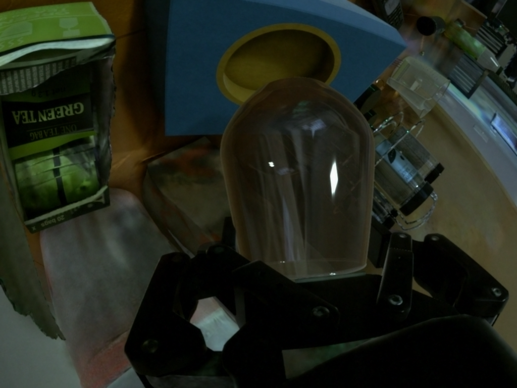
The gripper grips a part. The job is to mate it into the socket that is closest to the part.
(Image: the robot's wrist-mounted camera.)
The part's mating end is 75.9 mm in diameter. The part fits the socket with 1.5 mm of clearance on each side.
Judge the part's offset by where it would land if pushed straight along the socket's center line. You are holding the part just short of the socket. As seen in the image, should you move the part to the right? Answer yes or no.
No
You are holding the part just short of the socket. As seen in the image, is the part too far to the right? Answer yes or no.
Yes
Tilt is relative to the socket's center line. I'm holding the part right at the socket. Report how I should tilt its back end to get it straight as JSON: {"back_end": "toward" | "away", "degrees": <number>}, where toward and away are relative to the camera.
{"back_end": "toward", "degrees": 5}
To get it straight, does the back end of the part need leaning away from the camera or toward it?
Toward the camera
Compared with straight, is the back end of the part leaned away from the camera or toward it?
Away from the camera
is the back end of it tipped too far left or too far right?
left
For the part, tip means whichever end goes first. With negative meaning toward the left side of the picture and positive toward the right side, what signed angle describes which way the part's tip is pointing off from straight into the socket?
+9°
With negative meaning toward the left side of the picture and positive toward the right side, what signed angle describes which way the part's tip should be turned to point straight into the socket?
-9°
